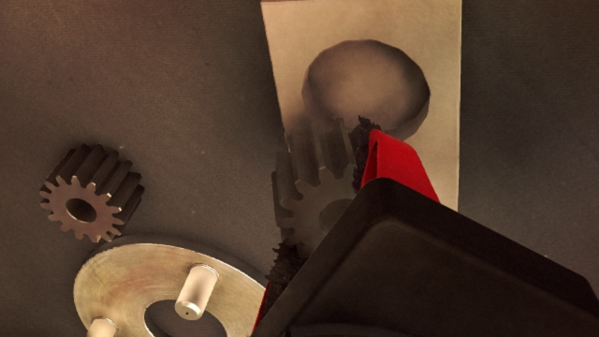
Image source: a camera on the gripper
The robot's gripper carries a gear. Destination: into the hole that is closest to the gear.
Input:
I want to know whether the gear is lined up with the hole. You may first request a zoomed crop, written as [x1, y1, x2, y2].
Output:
[210, 0, 480, 270]
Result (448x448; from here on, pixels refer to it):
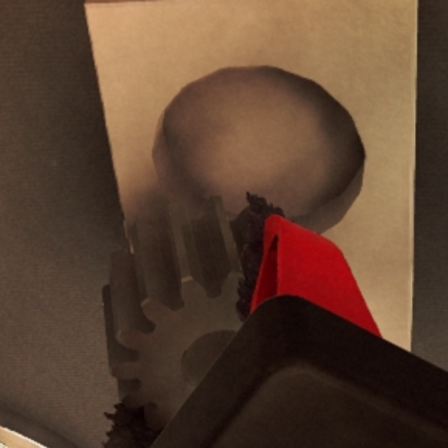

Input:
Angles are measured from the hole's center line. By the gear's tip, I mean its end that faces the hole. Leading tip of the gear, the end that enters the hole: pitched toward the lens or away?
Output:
Away

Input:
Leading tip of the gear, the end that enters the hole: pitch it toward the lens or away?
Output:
Toward the lens

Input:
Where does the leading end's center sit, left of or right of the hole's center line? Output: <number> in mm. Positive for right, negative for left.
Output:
-4.1

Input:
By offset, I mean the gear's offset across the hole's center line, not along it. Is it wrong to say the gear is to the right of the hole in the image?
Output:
Yes

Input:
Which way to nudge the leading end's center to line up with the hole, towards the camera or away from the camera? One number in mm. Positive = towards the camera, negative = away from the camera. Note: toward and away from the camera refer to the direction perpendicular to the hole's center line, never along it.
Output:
19.8

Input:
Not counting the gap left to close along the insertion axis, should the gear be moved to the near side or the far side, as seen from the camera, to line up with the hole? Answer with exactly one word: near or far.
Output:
near

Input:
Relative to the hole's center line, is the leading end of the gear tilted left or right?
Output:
left

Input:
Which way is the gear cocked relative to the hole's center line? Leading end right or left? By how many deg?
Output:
left, 17°

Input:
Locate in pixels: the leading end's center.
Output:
(204,282)

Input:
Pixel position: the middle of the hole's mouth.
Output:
(256,162)

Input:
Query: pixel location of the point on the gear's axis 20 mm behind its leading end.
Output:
(218,345)

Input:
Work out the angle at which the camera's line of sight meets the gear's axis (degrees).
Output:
38°

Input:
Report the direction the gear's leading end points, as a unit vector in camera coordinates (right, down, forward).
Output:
[-0.09, -0.59, 0.80]

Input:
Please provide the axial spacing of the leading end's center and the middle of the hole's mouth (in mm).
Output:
17.8 mm

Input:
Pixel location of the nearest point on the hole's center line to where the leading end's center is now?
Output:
(244,211)

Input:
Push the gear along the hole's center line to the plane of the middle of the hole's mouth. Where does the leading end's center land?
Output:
(218,232)

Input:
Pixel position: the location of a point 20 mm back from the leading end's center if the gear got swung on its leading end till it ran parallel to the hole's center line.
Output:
(186,347)
